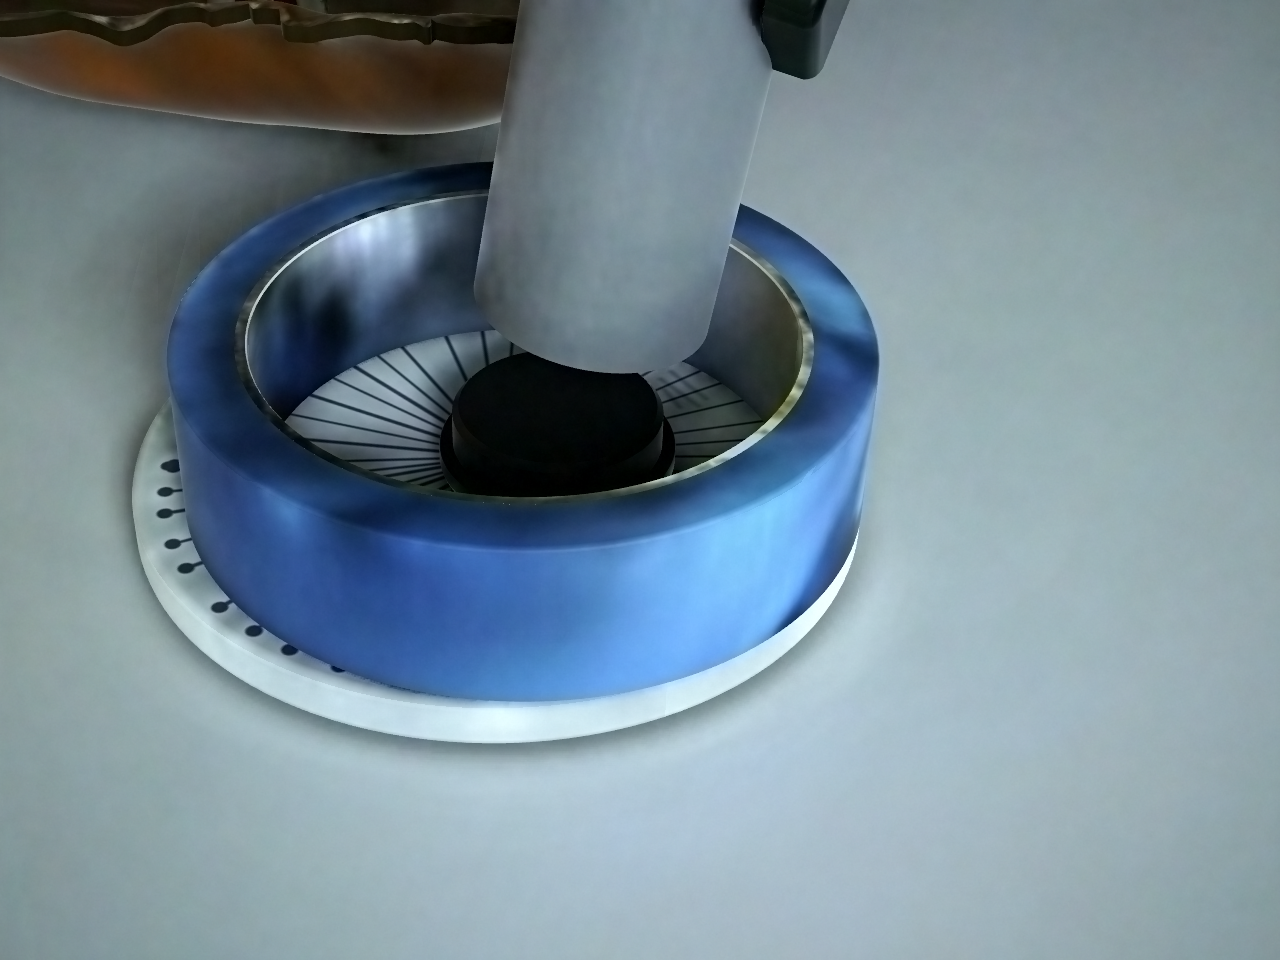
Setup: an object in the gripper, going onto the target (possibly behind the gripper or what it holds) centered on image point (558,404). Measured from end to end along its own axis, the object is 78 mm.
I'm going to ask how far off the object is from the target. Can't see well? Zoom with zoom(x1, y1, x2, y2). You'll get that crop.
zoom(220, 0, 990, 770)
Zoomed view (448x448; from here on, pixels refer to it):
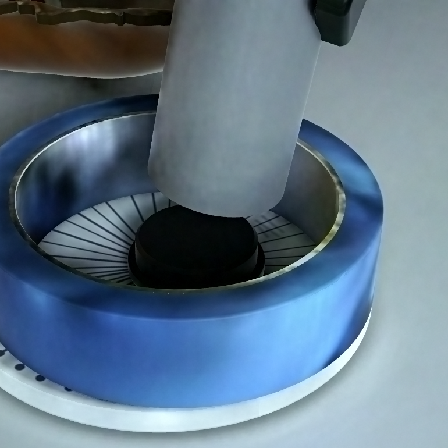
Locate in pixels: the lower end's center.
(216, 176)
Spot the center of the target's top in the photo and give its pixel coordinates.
(196, 235)
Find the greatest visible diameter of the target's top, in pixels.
125 px
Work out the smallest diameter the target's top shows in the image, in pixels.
71 px
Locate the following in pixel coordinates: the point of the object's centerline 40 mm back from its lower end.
(249, 15)
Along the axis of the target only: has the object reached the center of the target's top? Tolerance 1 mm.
No
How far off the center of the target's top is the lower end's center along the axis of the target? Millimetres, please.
20.0 mm
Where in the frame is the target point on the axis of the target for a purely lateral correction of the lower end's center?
(197, 163)
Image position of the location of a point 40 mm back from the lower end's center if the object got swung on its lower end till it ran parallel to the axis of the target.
(220, 11)
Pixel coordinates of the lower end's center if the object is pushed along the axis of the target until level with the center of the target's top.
(214, 248)
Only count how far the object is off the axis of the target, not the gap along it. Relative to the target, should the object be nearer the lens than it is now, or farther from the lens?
Farther
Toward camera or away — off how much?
5.4 mm toward the camera.
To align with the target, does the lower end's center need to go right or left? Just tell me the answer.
Left
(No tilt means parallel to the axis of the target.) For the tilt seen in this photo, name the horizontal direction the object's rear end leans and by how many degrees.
Right, 9°
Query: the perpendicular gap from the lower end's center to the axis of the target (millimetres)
6.9 mm
